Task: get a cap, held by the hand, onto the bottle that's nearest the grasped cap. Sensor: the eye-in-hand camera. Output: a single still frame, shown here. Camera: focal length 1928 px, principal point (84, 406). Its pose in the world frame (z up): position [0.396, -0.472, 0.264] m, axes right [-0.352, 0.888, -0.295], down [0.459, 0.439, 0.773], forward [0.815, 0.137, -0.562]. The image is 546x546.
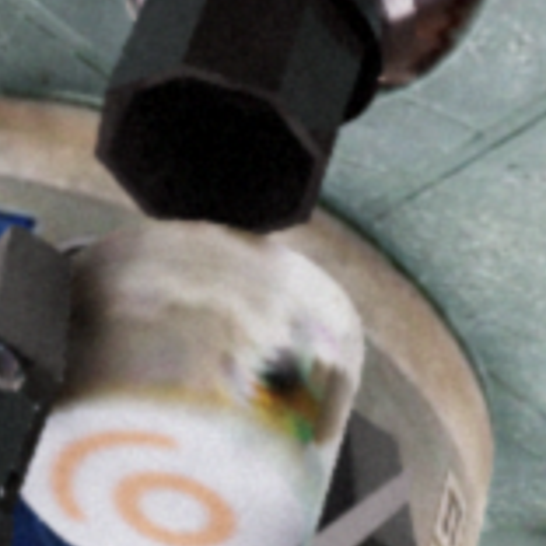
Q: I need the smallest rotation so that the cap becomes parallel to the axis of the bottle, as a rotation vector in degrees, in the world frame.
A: [2, 1, 0]

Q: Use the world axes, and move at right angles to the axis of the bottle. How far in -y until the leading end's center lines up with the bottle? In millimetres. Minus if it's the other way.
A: 5.4

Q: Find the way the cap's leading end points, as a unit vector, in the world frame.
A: [0.01, -0.03, -1.00]

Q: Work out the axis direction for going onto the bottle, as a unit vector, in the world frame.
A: [0.00, 0.00, -1.00]

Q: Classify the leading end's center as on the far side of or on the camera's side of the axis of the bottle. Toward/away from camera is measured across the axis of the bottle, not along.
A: camera's side

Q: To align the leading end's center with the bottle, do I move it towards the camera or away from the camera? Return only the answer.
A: away

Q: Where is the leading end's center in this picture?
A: (208, 329)

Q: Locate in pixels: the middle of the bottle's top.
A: (209, 158)

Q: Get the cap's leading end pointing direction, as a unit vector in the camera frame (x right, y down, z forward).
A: [0.26, -0.78, 0.57]

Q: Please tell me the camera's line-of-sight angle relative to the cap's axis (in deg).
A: 52°

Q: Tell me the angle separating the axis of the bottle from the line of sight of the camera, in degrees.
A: 48°

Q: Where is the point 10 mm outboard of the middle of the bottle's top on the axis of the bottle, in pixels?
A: (184, 225)

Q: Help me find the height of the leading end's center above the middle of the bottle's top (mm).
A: 23.1 mm

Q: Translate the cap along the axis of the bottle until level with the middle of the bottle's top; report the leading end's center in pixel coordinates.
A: (265, 165)

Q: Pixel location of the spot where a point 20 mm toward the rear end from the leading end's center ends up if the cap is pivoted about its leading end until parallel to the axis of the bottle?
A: (153, 490)

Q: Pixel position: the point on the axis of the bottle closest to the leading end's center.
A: (149, 320)
